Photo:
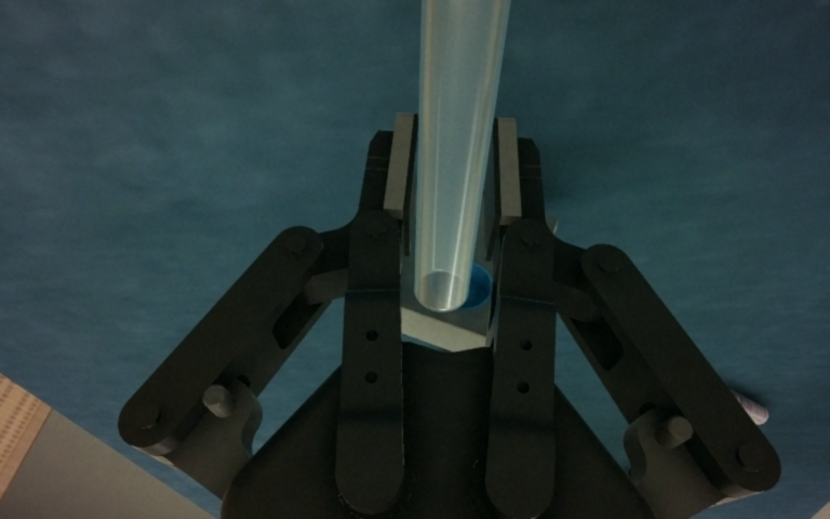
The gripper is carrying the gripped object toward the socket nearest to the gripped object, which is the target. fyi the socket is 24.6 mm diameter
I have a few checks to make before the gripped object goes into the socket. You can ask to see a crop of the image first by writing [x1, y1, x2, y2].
[250, 100, 570, 420]
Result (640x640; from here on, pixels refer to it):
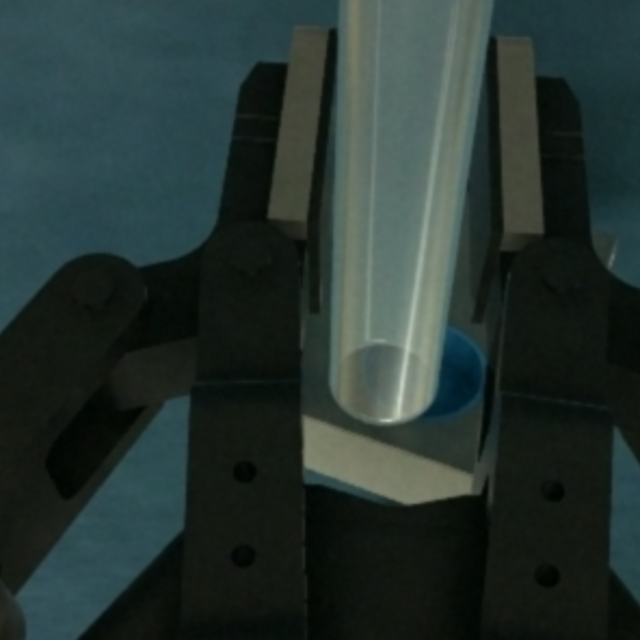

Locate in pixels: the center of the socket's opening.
(423, 369)

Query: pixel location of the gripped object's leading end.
(383, 382)

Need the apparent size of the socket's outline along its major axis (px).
118 px

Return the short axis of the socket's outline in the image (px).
91 px

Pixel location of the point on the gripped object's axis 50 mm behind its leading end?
(399, 189)

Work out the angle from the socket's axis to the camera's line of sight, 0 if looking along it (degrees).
39 degrees

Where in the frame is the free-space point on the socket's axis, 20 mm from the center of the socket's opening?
(432, 304)

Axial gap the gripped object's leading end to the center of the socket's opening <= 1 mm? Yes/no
No

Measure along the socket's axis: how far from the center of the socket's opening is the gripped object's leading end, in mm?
10 mm

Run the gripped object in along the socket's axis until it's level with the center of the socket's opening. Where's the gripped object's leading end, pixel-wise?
(380, 413)

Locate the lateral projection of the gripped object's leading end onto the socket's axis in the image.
(427, 338)

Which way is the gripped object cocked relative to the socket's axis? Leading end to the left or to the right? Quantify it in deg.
0 degrees

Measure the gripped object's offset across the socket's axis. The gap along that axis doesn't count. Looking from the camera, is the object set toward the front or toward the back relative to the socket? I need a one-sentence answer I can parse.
It is set toward the front.

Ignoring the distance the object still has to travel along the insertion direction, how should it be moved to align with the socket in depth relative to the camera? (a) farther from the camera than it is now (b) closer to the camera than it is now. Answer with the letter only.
a

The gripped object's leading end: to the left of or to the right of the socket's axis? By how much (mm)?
Left, 8 mm

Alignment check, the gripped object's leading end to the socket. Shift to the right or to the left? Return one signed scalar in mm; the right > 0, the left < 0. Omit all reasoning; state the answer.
8
